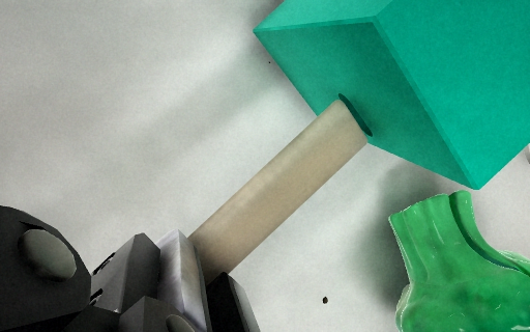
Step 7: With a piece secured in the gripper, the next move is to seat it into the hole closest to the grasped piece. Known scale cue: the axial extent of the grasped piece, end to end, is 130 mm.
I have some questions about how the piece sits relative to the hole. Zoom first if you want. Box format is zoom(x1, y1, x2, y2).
zoom(210, 40, 410, 240)
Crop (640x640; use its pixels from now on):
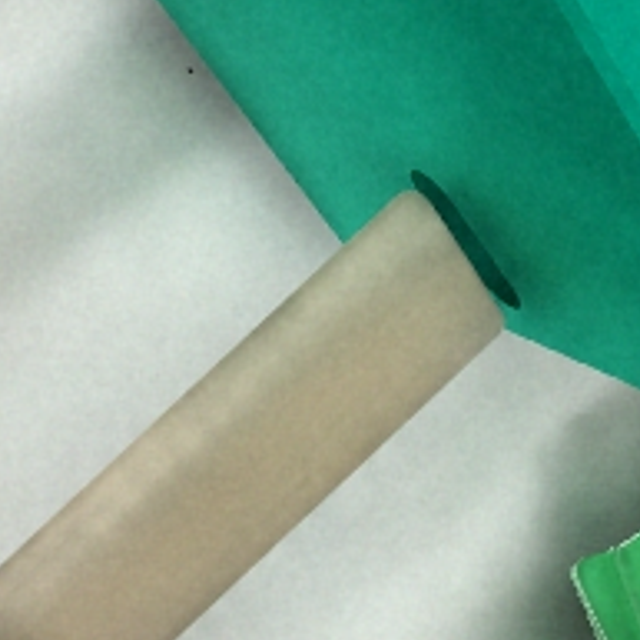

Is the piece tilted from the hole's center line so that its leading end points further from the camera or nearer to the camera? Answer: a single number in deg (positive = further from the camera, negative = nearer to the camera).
6

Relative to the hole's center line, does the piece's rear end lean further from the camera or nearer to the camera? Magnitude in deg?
Nearer, 6°

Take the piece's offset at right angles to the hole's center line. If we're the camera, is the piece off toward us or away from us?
toward us

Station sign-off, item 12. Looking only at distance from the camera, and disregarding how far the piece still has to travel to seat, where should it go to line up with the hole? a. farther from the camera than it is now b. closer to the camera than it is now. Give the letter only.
a
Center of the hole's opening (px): [466, 241]
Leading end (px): [460, 255]
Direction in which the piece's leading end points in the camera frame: [0.73, -0.68, 0.12]
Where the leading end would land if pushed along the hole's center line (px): [480, 237]
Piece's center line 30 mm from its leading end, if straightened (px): [167, 526]
